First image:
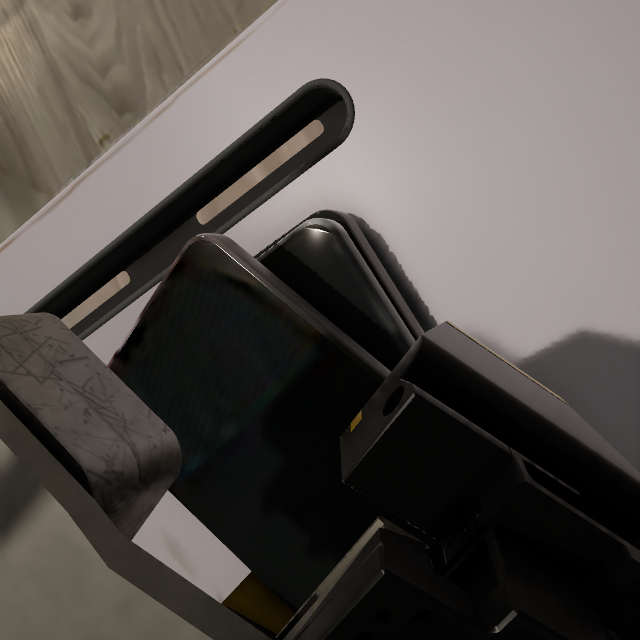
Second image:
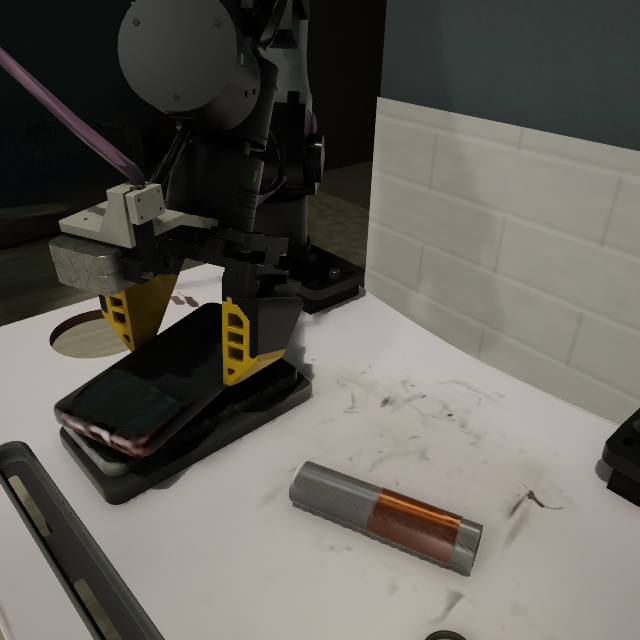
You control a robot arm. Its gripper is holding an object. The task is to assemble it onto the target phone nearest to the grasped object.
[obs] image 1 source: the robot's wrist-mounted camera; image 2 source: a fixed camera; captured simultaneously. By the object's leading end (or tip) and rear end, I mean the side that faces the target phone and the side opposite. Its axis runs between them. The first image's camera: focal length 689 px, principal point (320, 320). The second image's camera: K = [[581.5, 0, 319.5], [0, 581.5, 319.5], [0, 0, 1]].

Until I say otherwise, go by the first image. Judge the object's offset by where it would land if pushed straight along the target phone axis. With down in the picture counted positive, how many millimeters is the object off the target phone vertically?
-0.6 mm
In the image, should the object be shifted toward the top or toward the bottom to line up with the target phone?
Toward the bottom
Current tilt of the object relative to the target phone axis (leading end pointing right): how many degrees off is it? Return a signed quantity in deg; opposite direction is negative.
-1
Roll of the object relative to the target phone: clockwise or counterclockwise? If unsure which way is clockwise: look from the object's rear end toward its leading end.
counterclockwise
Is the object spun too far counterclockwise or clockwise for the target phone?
Counterclockwise
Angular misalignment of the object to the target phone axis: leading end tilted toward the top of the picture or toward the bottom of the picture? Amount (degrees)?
0 degrees
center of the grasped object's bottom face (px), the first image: (342, 485)
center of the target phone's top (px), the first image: (360, 471)
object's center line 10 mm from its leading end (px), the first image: (331, 496)
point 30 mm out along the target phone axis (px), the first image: (326, 504)
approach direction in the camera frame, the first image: [0.36, -0.10, 0.93]
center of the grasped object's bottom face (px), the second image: (183, 372)
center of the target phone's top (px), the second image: (186, 389)
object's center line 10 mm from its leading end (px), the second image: (181, 359)
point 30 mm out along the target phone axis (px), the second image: (181, 353)
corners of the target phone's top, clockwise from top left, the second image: (56, 412), (242, 332), (301, 369), (107, 470)
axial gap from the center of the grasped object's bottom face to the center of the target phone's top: 15.4 mm
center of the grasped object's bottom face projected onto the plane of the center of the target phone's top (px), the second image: (185, 390)
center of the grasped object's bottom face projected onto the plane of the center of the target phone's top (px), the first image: (359, 469)
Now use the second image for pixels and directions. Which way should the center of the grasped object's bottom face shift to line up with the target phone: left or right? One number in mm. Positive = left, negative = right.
-0.7
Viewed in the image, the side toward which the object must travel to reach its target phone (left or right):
Right
